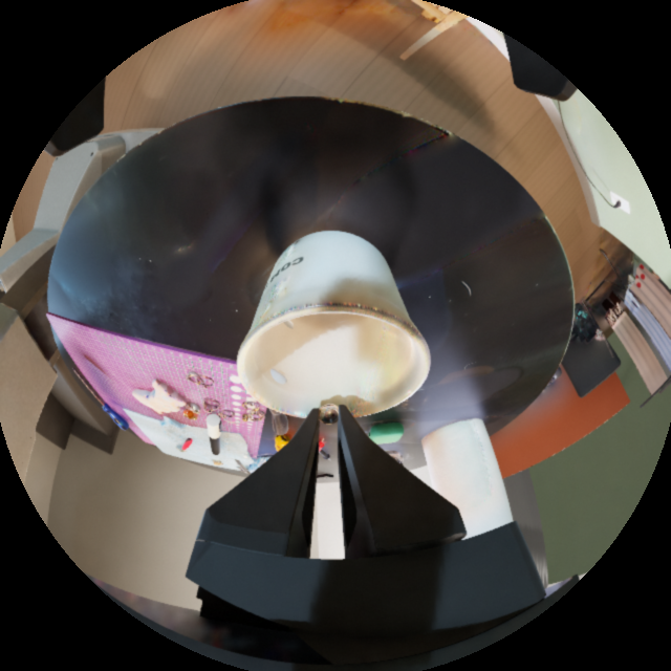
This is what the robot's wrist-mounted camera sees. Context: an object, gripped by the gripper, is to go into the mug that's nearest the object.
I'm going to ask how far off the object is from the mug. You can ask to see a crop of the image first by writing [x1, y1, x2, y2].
[240, 230, 580, 570]
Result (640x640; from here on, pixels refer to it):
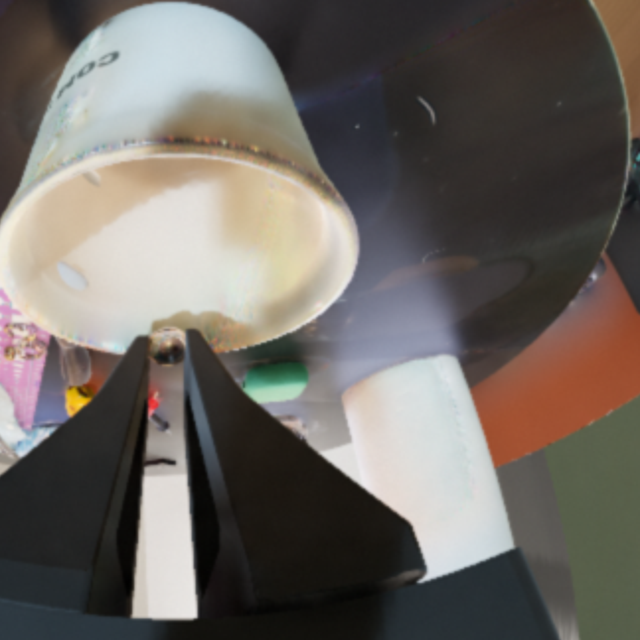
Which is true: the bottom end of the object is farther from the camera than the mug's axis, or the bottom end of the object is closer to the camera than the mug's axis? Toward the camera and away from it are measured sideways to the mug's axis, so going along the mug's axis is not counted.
farther
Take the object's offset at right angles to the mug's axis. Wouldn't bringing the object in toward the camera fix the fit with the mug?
Yes
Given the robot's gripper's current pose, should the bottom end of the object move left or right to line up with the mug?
right
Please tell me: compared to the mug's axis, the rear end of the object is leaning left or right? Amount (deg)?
0.3 degrees right
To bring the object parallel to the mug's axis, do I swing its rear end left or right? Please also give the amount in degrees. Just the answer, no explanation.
0.3 degrees left
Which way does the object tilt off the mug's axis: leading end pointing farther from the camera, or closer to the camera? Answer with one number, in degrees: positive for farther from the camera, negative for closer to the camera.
22.9
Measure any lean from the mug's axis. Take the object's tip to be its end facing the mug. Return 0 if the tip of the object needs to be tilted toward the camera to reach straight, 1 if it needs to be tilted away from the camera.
0
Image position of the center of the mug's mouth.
(173, 286)
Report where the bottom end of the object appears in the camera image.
(168, 344)
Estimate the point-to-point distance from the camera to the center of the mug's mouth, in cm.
9.6 cm
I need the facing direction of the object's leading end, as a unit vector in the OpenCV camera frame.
[-0.05, -0.40, 0.91]
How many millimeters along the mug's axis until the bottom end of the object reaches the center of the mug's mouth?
3 mm
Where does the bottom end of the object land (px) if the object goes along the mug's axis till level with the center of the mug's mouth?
(167, 334)
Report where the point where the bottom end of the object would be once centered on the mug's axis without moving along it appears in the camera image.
(173, 298)
